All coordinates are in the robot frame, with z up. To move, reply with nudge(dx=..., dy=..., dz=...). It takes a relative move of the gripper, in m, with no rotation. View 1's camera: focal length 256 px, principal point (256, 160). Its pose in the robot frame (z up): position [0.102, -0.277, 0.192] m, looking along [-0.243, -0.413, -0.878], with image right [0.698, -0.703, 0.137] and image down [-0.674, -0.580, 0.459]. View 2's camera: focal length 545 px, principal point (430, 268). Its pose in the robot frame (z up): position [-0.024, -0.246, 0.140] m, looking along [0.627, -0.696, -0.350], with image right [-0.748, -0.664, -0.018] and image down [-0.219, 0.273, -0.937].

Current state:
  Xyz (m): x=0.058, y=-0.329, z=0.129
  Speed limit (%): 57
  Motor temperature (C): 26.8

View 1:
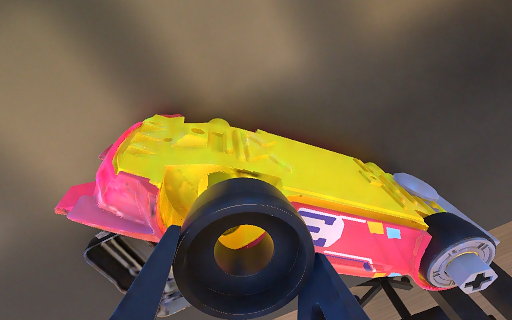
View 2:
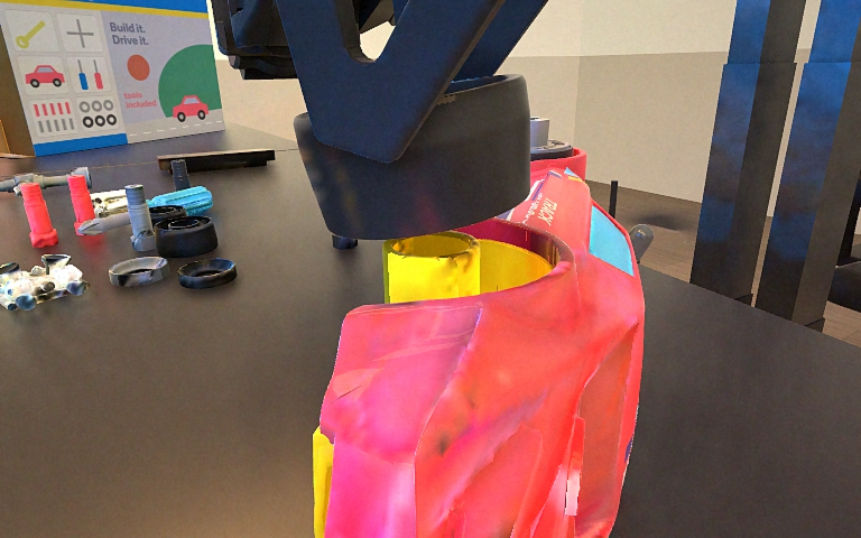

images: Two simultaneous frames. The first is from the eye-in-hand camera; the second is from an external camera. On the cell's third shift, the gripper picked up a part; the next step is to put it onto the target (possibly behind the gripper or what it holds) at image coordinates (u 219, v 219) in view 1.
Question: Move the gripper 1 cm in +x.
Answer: nudge(dx=0.010, dy=0.000, dz=0.000)
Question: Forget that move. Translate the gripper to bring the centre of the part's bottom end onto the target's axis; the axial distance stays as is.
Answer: nudge(dx=-0.006, dy=0.006, dz=0.000)
